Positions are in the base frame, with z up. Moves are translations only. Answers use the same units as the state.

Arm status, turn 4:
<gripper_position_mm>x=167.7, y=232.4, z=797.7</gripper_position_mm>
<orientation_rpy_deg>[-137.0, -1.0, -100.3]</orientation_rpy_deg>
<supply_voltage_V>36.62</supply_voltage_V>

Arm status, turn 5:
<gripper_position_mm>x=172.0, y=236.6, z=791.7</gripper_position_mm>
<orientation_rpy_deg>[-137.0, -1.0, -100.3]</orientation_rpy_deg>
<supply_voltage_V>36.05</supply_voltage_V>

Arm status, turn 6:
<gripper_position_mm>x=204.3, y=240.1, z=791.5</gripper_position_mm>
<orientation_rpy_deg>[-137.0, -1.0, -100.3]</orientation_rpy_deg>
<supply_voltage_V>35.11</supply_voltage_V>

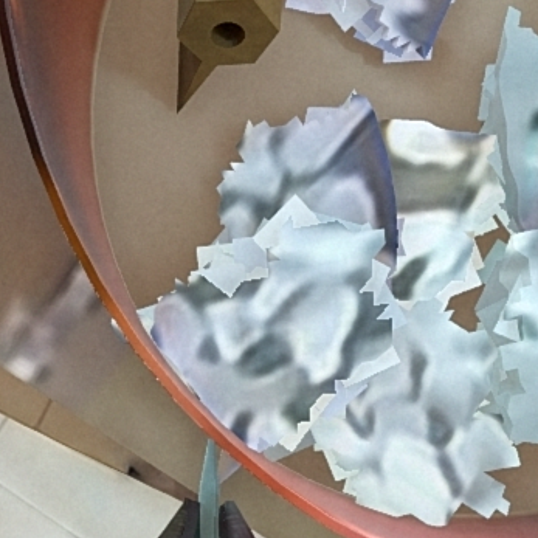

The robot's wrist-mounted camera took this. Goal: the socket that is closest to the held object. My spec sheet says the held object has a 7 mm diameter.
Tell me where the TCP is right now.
x=204.3, y=240.1, z=791.5
